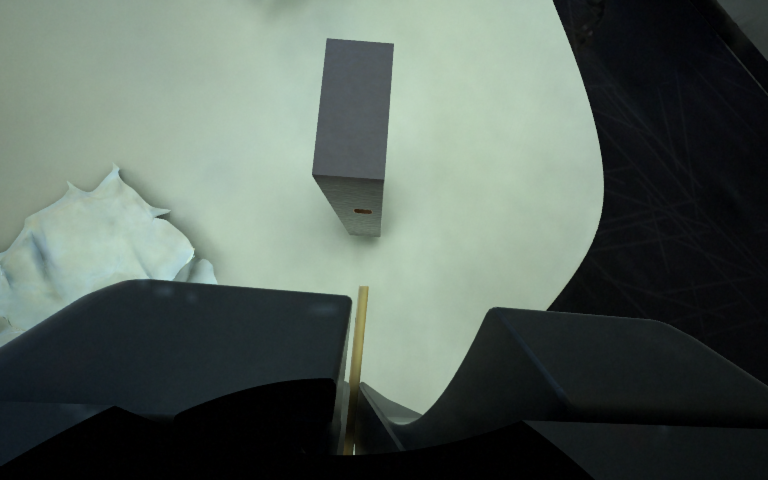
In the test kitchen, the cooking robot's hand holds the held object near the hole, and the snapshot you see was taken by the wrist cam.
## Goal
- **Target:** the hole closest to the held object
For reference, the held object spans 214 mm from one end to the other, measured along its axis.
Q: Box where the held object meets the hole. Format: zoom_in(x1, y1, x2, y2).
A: zoom_in(310, 200, 480, 370)
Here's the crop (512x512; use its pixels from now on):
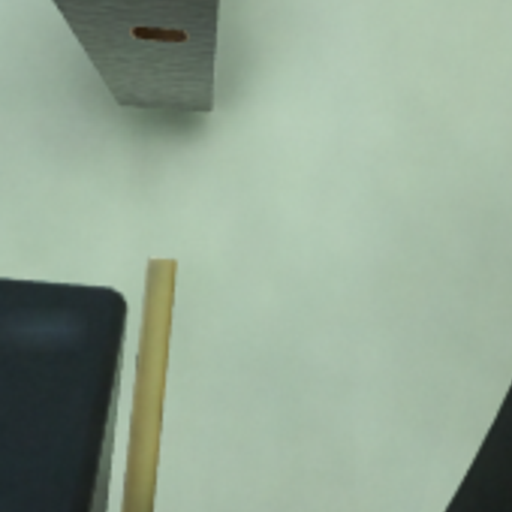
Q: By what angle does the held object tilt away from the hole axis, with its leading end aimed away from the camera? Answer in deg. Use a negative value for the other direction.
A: -1
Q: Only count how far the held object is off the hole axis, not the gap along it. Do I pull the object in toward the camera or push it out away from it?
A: Pull it in toward the camera, 2.9 mm.
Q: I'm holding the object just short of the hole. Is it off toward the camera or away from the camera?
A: It's off away from the camera.
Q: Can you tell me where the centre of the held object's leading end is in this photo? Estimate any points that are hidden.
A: (162, 258)
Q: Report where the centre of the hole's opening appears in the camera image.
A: (159, 34)
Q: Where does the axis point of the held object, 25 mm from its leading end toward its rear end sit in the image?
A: (144, 443)
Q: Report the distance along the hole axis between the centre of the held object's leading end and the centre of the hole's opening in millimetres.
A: 30.9 mm
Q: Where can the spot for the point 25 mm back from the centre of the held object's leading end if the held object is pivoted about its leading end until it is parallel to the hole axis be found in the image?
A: (147, 445)
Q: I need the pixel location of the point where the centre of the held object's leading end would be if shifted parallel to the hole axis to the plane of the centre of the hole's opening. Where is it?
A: (179, 41)
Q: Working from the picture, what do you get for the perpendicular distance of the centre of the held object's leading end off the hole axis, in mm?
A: 4.1 mm
